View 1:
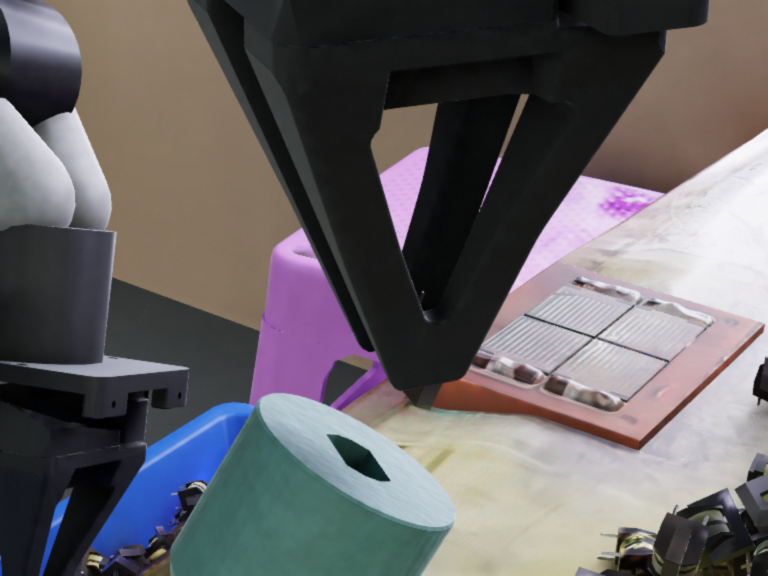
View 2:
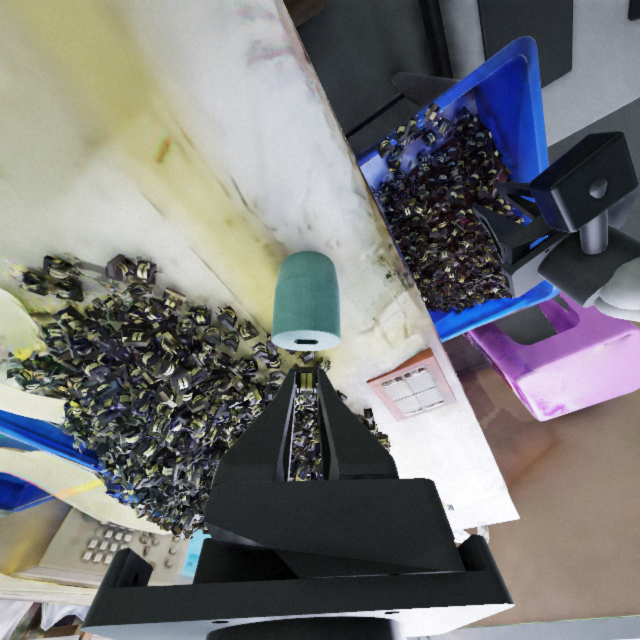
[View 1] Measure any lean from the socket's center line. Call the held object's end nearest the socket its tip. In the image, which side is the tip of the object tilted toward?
Right

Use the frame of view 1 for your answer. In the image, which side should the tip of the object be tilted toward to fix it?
Left

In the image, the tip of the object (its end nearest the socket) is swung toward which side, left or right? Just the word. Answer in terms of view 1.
right

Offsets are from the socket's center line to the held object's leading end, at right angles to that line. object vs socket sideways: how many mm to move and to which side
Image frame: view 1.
1.1 mm, left

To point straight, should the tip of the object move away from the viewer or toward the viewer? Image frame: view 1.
toward

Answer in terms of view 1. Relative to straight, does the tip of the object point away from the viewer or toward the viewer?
away

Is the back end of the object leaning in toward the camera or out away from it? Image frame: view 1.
toward

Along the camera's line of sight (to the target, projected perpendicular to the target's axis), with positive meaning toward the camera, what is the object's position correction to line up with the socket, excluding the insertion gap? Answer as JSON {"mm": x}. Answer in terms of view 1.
{"mm": 1.7}

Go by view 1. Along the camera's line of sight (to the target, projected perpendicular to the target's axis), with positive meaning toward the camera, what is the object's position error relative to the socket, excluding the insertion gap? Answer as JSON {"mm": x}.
{"mm": -1.7}
